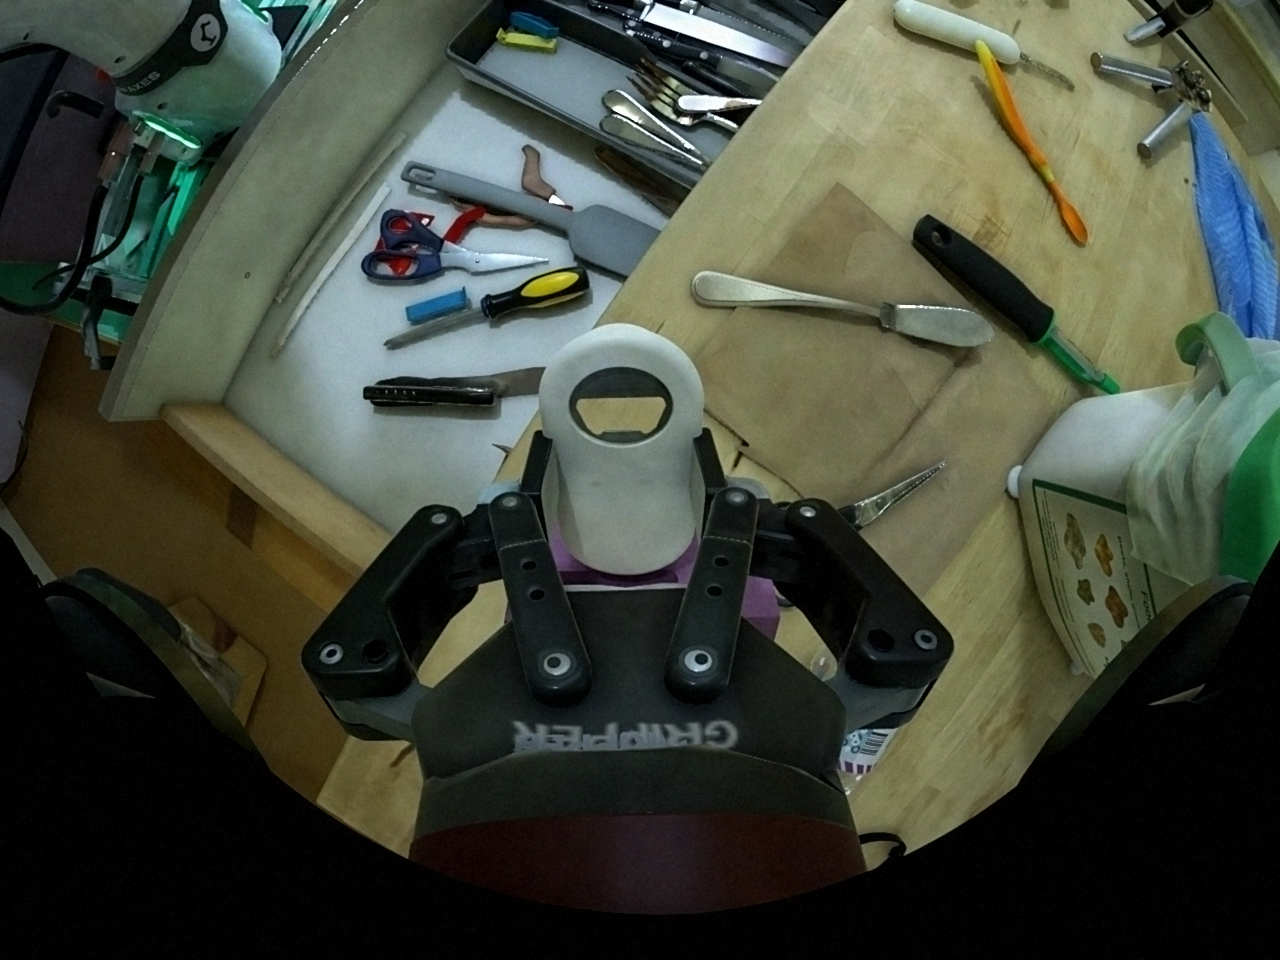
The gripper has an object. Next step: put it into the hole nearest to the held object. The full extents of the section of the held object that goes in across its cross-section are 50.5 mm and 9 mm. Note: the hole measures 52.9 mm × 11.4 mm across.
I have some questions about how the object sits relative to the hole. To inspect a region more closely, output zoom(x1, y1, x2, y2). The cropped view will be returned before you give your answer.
zoom(380, 260, 770, 650)
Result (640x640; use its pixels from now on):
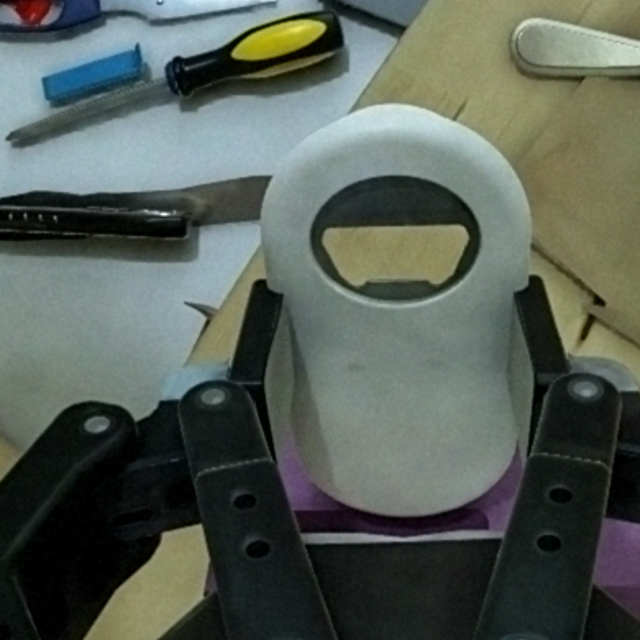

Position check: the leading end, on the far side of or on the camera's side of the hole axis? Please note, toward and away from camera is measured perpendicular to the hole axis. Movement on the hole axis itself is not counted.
far side

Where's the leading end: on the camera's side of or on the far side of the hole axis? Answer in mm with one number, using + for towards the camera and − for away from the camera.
-5

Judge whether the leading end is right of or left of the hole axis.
right

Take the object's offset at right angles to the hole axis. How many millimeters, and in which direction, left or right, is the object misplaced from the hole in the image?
7 mm, right

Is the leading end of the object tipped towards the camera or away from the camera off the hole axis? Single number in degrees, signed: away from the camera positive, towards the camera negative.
3

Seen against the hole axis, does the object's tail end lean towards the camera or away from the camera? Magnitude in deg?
3° towards

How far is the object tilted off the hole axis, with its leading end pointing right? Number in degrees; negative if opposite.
0
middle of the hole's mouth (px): [379, 527]
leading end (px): [407, 509]
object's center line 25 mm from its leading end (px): [404, 439]
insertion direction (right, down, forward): [0.02, 0.78, 0.62]
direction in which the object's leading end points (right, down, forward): [0.02, 0.74, 0.67]

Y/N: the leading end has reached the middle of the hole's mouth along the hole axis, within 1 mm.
yes
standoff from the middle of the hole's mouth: 0 mm
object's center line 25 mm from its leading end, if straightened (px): [403, 434]
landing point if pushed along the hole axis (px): [407, 510]
